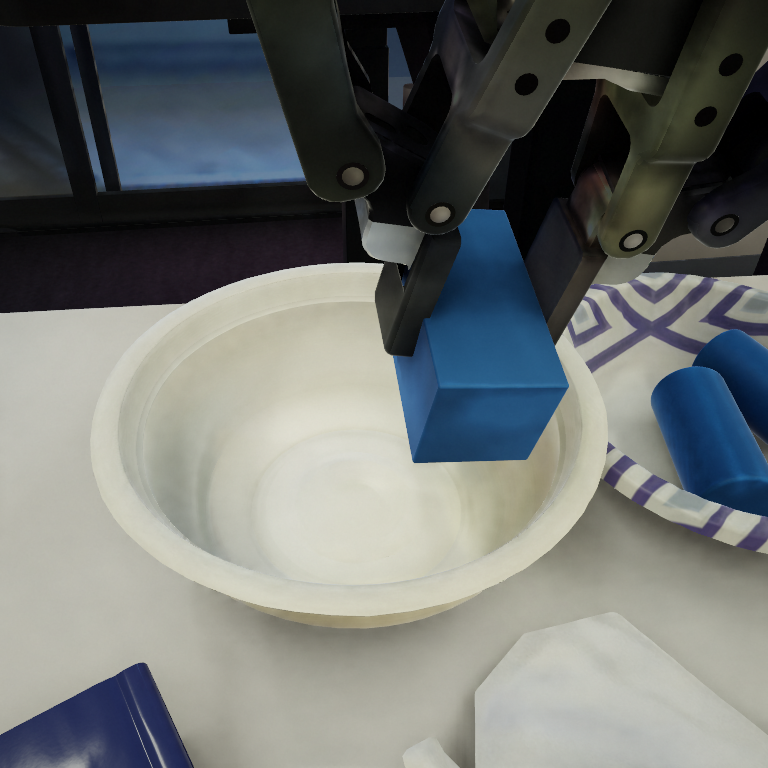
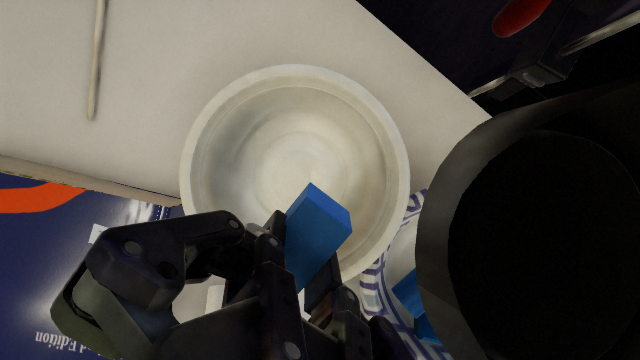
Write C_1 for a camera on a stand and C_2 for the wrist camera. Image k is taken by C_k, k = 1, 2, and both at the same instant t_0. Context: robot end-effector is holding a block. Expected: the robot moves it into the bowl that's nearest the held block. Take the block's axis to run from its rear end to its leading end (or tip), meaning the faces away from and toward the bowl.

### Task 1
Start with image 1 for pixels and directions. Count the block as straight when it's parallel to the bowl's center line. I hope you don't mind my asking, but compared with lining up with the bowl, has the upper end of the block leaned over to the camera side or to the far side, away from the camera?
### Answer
Camera side
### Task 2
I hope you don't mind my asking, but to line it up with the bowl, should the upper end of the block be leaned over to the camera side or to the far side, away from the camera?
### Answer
Far side
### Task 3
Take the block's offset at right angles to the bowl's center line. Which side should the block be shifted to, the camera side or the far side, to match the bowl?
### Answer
The far side, 18 mm.
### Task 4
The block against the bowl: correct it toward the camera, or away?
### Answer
away
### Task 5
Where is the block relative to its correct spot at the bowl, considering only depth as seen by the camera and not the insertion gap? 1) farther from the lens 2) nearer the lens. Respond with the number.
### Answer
2
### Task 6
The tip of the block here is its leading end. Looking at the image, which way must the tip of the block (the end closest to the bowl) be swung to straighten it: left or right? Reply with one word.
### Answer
right
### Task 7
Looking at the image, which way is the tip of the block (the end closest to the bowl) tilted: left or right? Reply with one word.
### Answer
left
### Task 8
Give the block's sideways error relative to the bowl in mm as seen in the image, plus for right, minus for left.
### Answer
+27 mm
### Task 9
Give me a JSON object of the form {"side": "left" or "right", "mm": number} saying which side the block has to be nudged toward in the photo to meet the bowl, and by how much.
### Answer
{"side": "left", "mm": 27}
